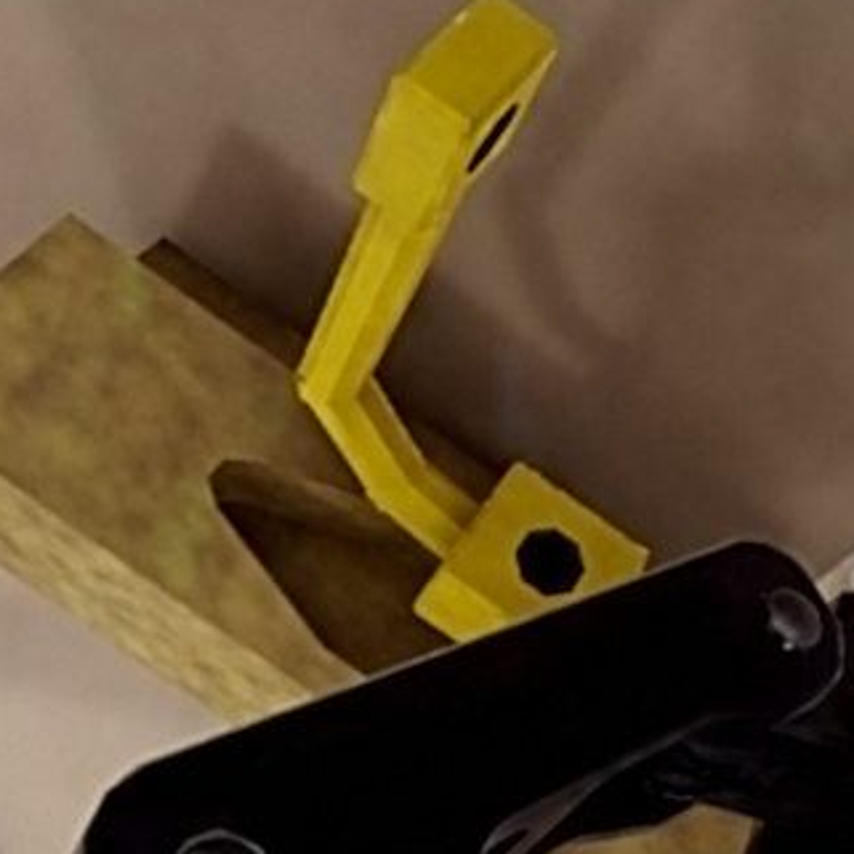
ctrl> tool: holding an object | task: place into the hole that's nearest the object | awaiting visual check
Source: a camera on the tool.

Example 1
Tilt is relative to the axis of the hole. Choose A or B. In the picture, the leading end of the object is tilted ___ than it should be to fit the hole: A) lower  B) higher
A
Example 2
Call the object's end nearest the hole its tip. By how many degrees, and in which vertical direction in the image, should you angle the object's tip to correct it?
3° up
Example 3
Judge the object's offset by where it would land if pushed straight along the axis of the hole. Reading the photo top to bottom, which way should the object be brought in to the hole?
Toward the bottom
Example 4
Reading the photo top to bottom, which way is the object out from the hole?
Toward the top
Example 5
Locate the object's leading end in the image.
x=516, y=599
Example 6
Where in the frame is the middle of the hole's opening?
x=437, y=625
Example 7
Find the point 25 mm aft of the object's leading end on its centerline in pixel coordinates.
x=570, y=538
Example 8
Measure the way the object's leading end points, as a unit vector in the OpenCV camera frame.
[-0.43, 0.51, 0.74]
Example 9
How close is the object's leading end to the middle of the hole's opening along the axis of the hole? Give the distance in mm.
3.3 mm
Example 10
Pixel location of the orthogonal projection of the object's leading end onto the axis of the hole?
x=443, y=619
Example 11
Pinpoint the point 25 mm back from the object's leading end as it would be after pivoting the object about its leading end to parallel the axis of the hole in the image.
x=571, y=546
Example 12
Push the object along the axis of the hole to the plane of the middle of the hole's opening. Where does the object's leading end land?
x=509, y=605
